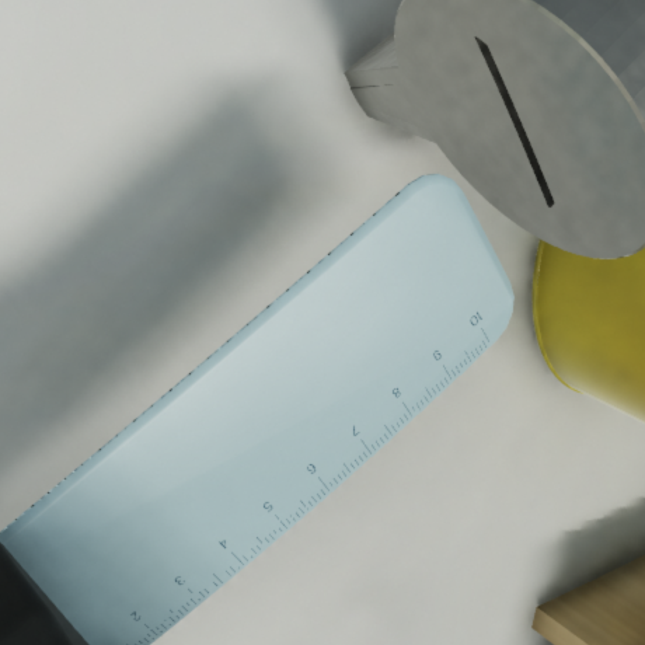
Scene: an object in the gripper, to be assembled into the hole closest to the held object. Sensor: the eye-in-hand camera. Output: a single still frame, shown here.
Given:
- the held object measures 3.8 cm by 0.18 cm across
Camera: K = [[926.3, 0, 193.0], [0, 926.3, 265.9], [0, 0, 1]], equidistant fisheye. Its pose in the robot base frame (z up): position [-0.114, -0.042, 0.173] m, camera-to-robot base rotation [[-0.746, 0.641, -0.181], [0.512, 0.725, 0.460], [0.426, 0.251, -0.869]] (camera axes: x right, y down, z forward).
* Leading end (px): (488, 238)
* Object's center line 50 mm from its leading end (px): (279, 428)
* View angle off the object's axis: 69 degrees
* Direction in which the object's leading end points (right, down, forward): [0.76, -0.64, 0.11]
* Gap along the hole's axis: 17.9 mm
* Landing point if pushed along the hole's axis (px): (549, 177)
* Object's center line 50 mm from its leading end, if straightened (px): (285, 432)
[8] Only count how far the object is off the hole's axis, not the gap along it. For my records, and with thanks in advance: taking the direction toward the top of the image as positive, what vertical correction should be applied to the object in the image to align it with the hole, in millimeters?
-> +10.6 mm
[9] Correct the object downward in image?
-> No
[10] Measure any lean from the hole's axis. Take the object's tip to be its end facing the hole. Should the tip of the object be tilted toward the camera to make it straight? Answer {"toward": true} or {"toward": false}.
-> {"toward": false}
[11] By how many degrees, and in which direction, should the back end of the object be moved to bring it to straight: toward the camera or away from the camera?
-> 4°, toward the camera
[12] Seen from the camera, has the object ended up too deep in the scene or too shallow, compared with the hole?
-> Too deep
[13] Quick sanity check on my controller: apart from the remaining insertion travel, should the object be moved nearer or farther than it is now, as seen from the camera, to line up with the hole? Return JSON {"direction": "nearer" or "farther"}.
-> {"direction": "nearer"}
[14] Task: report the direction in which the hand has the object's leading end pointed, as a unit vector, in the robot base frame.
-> [-1.00, -0.02, 0.07]
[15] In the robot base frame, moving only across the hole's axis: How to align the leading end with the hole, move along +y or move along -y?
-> -y
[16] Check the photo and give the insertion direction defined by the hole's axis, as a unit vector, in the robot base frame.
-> [-1.00, 0.00, 0.00]
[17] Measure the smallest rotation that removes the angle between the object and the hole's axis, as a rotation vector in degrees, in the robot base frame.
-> [0, -4, -1]
